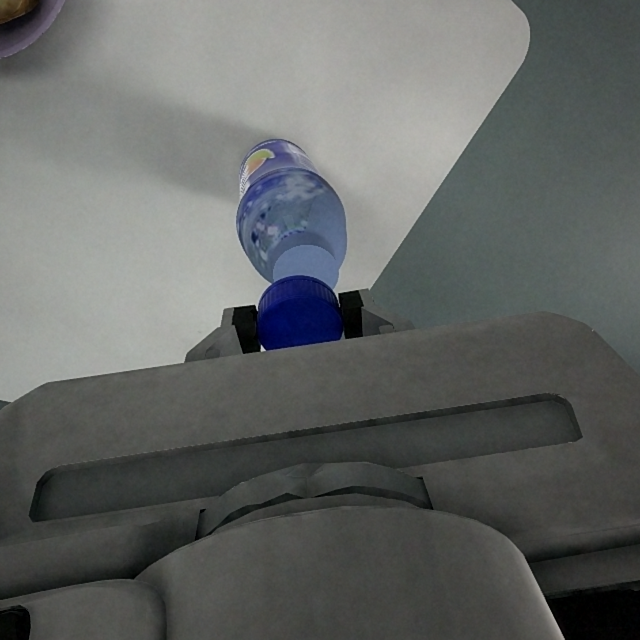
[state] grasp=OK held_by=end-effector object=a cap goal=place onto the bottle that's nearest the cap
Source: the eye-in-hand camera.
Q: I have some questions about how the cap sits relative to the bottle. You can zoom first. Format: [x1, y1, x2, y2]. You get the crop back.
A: [220, 200, 390, 370]
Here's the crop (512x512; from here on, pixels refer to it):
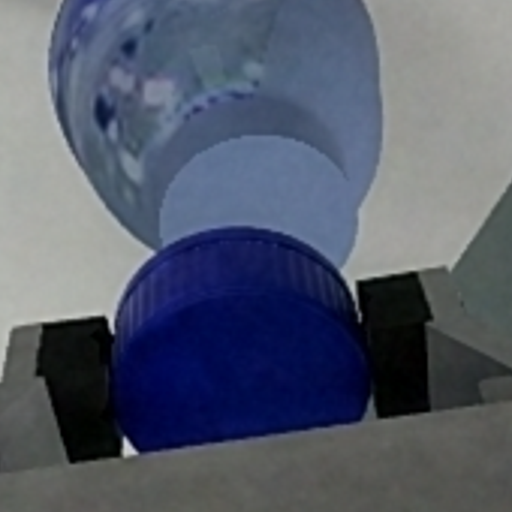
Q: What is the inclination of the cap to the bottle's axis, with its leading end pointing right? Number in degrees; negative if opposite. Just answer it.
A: 3
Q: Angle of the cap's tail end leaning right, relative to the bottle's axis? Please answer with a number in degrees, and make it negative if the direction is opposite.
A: -3
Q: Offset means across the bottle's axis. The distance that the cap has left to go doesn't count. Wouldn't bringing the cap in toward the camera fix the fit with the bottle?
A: Yes
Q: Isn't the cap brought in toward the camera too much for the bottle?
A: No
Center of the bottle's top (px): x=260, y=226
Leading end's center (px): x=237, y=333
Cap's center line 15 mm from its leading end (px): x=243, y=387
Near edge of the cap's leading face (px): x=209, y=228
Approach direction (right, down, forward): [-0.16, -0.56, 0.81]
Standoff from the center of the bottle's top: 17.2 mm
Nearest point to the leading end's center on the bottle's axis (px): x=274, y=275
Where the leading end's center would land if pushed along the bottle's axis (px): x=226, y=281
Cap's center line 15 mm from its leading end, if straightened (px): x=248, y=386
